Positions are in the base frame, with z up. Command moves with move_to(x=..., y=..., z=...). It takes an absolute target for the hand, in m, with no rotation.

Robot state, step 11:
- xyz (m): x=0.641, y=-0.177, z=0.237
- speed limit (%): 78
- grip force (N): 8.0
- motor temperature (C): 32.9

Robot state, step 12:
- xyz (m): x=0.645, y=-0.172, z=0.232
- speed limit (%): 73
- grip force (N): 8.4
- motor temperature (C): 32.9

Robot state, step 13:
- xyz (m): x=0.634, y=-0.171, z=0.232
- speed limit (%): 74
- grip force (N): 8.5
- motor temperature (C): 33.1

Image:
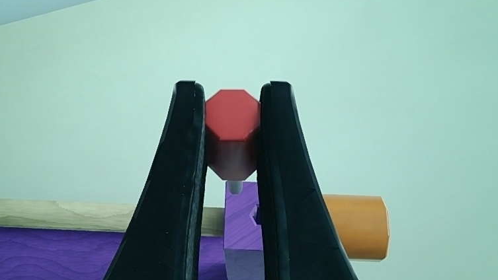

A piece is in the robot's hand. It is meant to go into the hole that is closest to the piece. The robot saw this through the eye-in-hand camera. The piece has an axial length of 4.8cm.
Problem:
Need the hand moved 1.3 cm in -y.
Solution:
move_to(x=0.634, y=-0.184, z=0.232)

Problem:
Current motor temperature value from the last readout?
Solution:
33.1 C
